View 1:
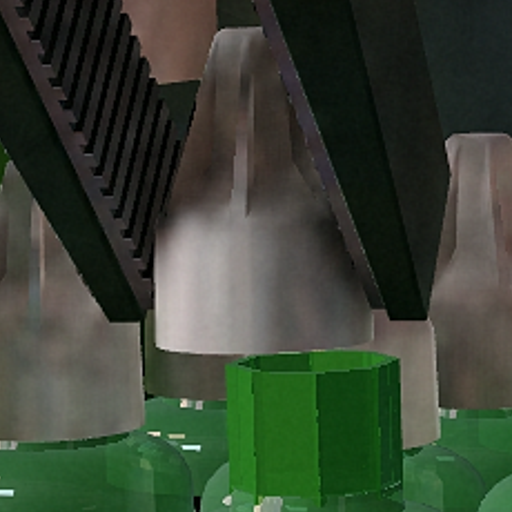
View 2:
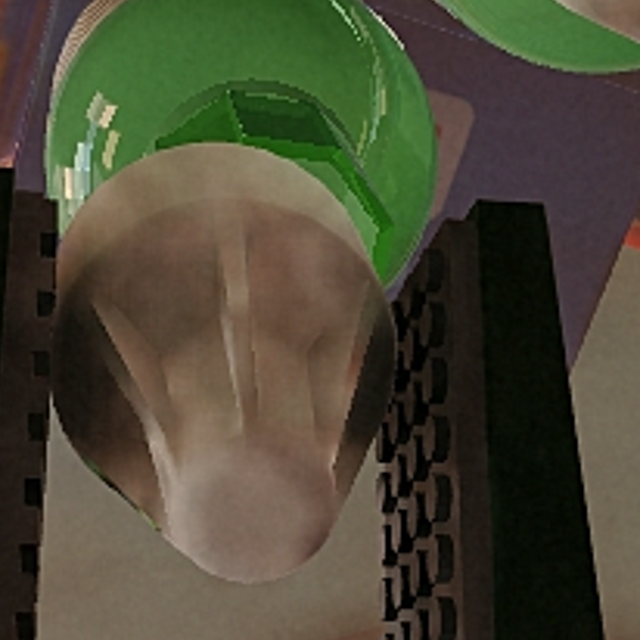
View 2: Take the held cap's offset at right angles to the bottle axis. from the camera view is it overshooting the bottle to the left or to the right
to the left
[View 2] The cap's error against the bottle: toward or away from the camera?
Away
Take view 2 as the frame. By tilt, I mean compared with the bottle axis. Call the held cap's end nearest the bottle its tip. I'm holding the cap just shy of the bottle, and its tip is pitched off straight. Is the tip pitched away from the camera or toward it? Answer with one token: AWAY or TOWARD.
AWAY
